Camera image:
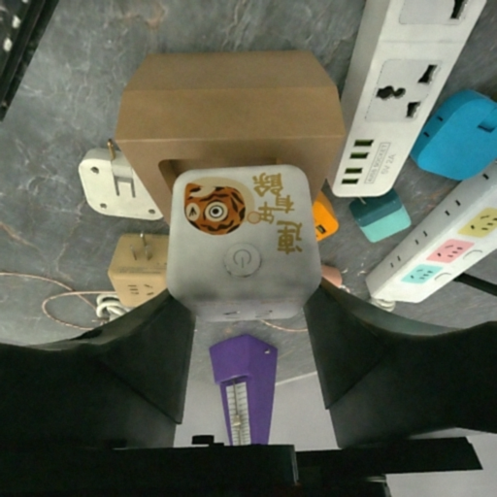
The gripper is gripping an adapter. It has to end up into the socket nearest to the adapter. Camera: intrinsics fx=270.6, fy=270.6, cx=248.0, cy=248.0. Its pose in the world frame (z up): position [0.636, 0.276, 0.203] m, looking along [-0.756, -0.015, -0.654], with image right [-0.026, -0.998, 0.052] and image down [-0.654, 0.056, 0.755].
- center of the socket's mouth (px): (224, 193)
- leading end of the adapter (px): (242, 199)
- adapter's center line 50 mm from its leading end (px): (246, 294)
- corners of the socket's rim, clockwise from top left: (154, 159), (284, 156), (272, 215), (183, 218)
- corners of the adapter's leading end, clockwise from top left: (182, 167), (296, 161), (284, 222), (205, 226)
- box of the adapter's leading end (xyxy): [182, 161, 296, 226]
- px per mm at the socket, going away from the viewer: 0.9
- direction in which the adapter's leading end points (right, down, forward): [-0.04, -0.92, 0.39]
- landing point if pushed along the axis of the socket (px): (242, 177)
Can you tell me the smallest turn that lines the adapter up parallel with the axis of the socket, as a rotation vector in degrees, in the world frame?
[-1, -3, 0]
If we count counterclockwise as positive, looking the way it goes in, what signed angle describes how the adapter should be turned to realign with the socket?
-2°
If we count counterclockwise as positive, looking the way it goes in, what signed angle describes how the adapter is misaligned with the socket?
2°
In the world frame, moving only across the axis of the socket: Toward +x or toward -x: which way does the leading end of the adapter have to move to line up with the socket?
-x
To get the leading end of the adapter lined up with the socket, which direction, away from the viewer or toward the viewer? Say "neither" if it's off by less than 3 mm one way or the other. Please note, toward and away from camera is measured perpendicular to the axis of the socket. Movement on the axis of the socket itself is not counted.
away
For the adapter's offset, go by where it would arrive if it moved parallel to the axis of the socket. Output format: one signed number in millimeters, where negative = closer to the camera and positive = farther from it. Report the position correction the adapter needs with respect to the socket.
15.3
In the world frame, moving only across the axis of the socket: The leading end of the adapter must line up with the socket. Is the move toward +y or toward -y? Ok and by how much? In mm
+y, 10.7 mm
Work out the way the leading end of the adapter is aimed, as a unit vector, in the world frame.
[0.31, -0.02, -0.95]
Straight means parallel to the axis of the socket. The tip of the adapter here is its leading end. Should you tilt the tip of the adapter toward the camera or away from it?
toward
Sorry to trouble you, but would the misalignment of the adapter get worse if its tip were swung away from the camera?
Yes
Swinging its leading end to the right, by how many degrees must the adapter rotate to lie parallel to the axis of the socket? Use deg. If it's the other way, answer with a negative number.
1
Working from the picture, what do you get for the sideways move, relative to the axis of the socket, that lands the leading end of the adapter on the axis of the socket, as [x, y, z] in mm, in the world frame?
[-13.7, 10.7, -5.5]
